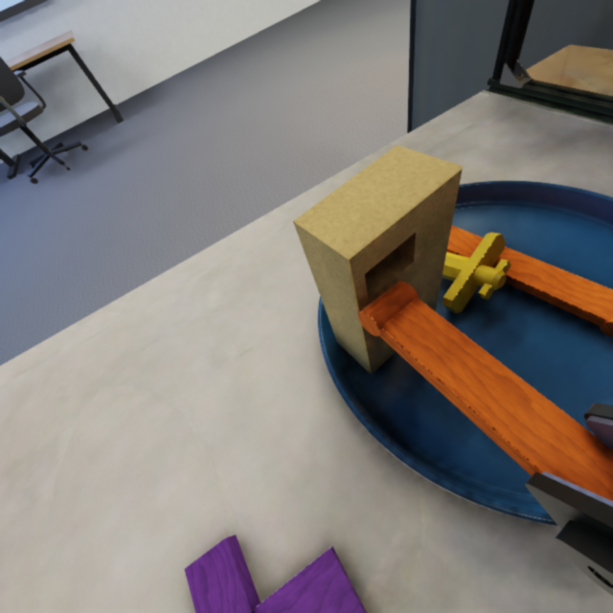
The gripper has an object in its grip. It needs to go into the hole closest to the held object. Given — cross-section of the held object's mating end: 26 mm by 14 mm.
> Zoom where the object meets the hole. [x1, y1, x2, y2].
[253, 130, 613, 490]
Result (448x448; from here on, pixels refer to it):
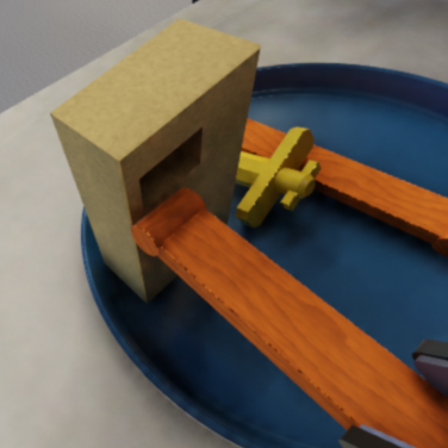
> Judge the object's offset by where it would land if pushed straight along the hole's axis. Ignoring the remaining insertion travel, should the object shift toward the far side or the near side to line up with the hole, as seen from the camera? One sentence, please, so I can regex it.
It should shift toward the near side.
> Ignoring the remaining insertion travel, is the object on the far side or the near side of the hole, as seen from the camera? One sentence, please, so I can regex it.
It is on the far side.
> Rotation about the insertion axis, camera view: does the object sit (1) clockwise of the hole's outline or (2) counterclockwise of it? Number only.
1
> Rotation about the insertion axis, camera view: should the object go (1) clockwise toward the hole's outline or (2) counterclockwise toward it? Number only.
2
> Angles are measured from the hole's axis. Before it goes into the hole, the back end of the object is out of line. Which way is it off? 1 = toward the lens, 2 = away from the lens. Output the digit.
2
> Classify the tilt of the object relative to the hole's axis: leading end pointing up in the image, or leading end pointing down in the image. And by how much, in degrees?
Up, 4°
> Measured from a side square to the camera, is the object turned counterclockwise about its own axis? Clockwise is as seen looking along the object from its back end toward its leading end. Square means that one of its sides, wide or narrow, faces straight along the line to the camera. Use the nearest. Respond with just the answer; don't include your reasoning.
No
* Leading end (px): (155, 210)
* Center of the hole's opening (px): (172, 170)
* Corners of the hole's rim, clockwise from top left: (139, 179), (202, 126), (200, 163), (143, 211)
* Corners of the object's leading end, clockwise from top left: (131, 223), (180, 185), (176, 198), (129, 234)
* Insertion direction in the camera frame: [-0.60, -0.56, 0.57]
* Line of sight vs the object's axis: 72°
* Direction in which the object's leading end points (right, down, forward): [-0.63, -0.63, 0.46]
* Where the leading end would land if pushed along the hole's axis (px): (150, 206)
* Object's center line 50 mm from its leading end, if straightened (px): (273, 298)
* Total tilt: 8°
